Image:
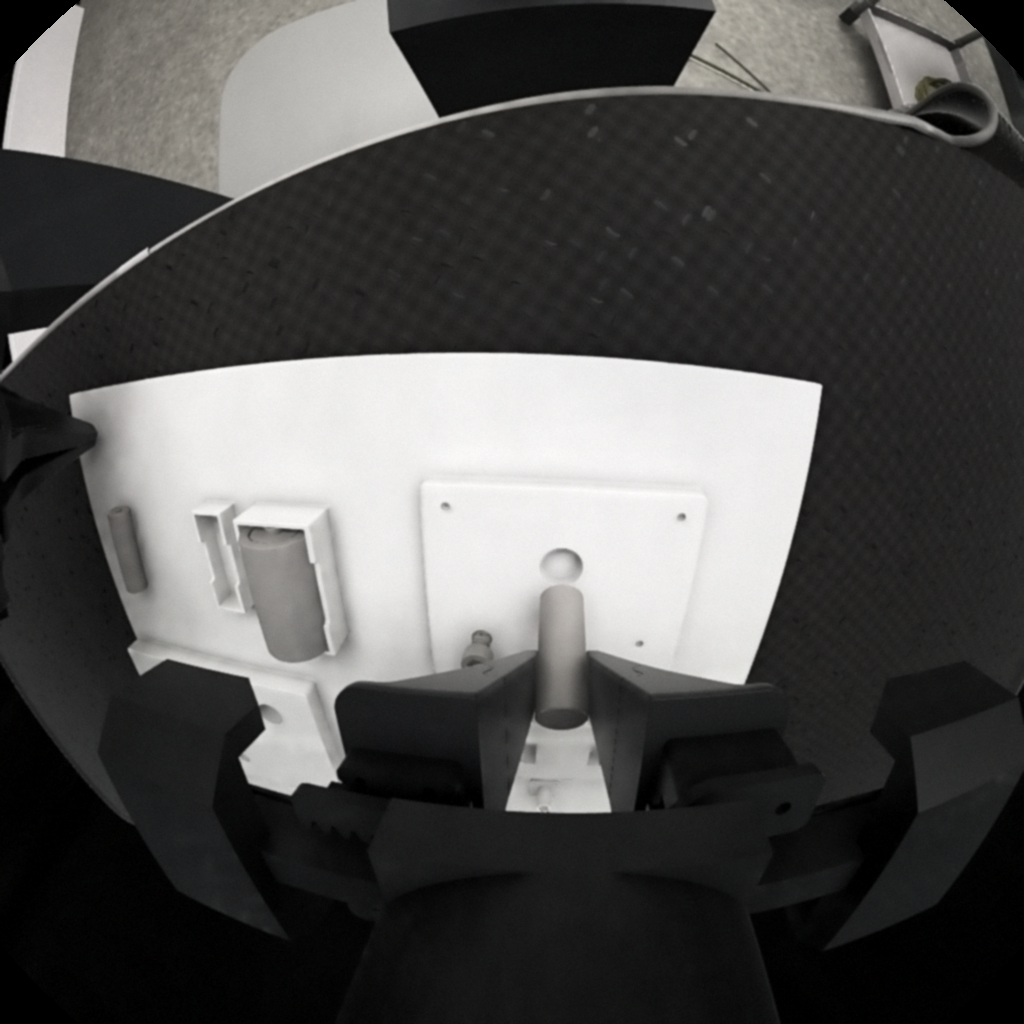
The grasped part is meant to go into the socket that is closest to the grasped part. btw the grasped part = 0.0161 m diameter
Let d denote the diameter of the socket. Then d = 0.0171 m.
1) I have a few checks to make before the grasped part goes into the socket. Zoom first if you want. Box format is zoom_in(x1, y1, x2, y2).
zoom_in(420, 490, 700, 770)
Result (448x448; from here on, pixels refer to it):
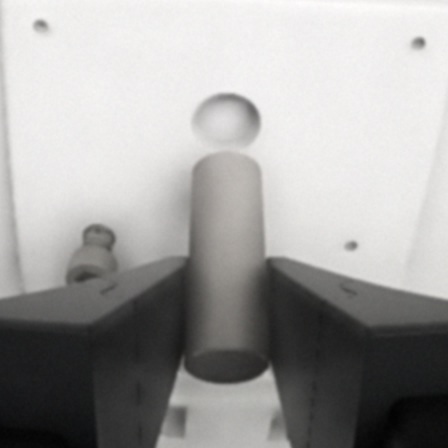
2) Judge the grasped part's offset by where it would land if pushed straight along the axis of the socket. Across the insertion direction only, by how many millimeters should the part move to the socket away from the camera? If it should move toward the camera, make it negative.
-3 mm
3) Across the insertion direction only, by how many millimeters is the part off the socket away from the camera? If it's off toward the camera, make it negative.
+3 mm
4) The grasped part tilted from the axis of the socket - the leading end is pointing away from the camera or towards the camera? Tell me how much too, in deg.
16° towards
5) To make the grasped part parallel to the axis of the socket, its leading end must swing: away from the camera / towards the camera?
away
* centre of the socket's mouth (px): [226, 124]
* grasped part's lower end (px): [226, 173]
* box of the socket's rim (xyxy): [191, 93, 260, 153]
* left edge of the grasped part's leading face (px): [191, 174]
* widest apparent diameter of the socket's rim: 69 px
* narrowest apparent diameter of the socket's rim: 60 px
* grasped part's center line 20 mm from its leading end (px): [227, 244]
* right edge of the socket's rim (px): [261, 122]
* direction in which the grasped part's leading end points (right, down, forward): [0.07, -0.62, 0.78]
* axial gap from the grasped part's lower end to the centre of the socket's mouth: 17 mm
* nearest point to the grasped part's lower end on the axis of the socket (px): [227, 161]
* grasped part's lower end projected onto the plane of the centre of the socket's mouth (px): [225, 136]
